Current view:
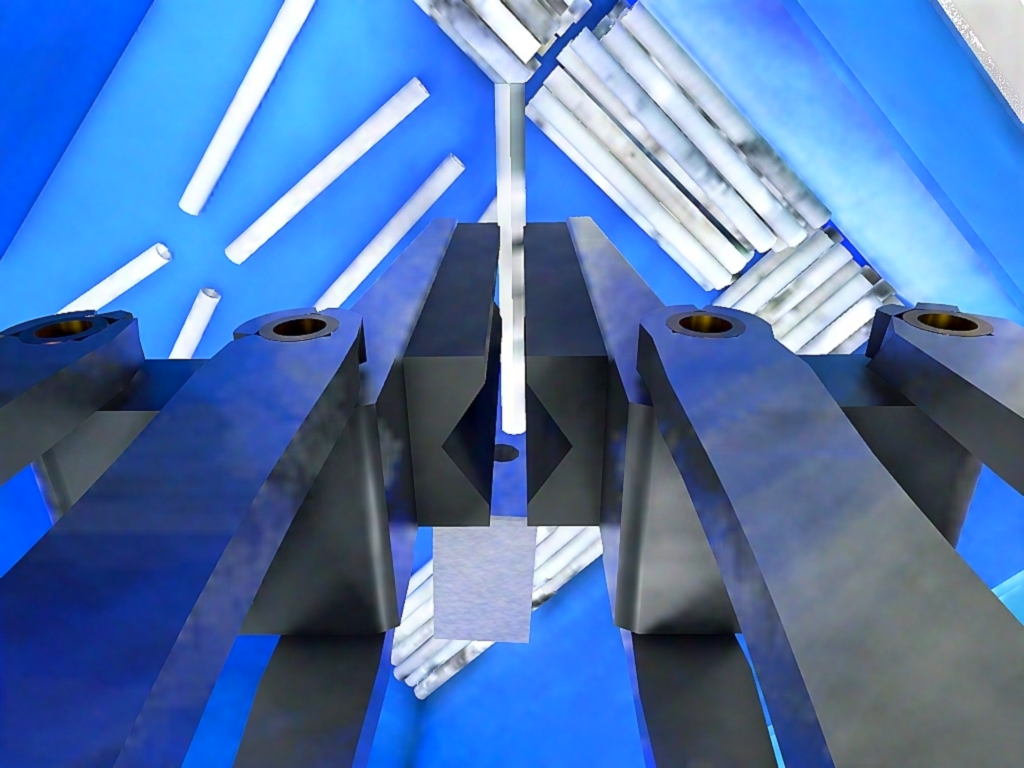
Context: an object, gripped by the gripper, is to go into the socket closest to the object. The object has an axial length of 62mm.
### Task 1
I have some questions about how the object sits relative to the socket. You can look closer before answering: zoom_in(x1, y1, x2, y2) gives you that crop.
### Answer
zoom_in(400, 250, 680, 530)
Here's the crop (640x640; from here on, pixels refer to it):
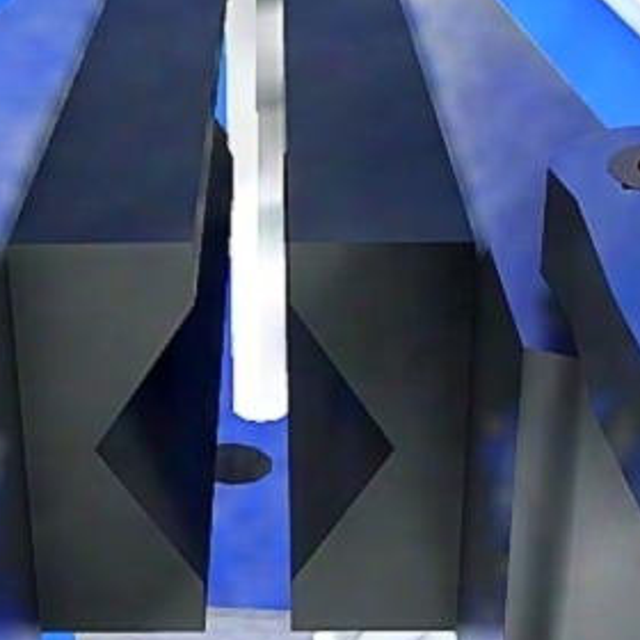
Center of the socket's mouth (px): [232, 463]
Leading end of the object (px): [261, 407]
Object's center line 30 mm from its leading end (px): [255, 69]
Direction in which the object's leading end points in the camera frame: [0.02, 0.90, 0.43]
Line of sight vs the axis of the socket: 58°
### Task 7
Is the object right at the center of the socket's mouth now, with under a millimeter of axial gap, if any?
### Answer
No
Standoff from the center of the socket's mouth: 7.3 mm
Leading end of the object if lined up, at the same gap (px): [235, 392]
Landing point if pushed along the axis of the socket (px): [258, 478]
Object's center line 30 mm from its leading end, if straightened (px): [279, 70]
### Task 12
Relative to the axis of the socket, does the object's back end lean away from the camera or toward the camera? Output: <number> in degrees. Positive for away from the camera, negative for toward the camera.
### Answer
1
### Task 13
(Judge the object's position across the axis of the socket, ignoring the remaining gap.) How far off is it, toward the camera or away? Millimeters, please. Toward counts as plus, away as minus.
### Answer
+2.3 mm
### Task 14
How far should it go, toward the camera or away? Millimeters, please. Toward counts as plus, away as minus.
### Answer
-2.3 mm
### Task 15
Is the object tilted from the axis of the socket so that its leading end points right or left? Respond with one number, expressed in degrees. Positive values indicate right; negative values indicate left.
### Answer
3
